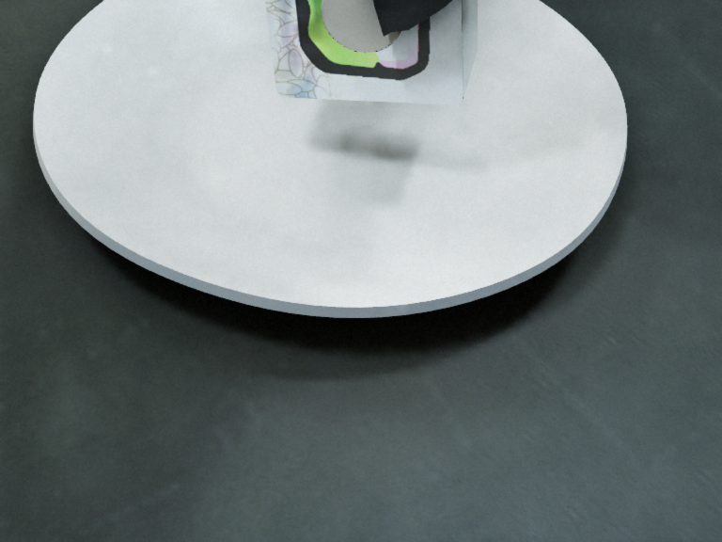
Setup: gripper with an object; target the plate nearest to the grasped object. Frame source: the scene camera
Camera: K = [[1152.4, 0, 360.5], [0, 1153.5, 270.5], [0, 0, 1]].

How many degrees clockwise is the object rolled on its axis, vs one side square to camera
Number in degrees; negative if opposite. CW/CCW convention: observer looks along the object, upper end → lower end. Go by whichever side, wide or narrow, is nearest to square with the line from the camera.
13
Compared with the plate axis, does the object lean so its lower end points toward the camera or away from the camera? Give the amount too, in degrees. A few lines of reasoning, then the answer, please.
Lower end at (379, 76)
10 mm back along its center line: (376, 31)
If it were straight, that would be at (383, 34)
The difference has a component of 4.1 px away from the camera
At about 2.87 px/mm, that's 4.1 / 2.87 = 1.4 mm
Its upper end leans asin(1.4 / 10) = 8° that way, so its lower end points toward the camera
=> toward, 8 degrees
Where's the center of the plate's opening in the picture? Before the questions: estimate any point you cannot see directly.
(335, 92)
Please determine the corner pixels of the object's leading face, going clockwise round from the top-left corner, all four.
(303, 49), (477, 55), (463, 105), (277, 97)
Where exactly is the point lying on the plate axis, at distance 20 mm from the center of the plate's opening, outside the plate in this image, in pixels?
(340, 10)
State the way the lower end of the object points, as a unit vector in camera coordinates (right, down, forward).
[0.07, 0.80, 0.60]
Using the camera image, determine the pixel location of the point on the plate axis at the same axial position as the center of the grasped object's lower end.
(337, 71)
